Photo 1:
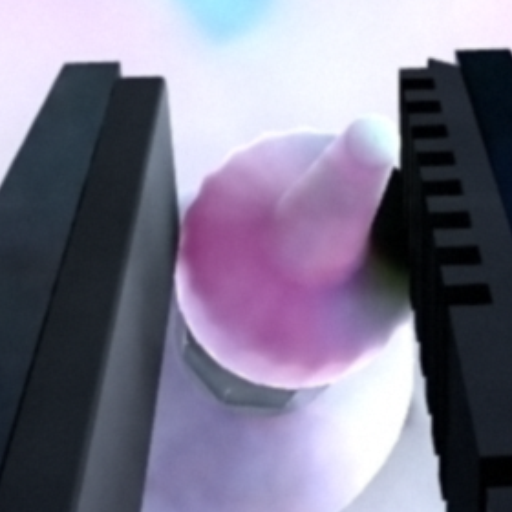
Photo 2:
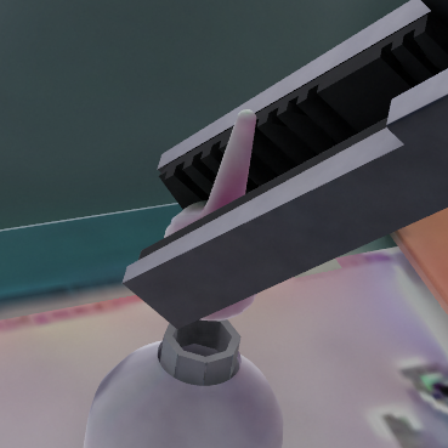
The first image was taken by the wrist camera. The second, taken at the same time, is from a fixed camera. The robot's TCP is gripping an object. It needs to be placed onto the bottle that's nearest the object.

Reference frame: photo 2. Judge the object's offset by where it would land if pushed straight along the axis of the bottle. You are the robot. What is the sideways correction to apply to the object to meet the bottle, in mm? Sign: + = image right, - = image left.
+0.8 mm

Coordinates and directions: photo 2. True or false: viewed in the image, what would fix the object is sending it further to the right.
True

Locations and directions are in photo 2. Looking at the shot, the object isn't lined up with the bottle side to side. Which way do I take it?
Right

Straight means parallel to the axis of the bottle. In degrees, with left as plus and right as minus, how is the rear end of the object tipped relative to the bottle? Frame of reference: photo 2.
-3°

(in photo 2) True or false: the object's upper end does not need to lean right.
true

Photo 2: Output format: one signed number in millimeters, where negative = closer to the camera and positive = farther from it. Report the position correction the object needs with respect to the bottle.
-0.8
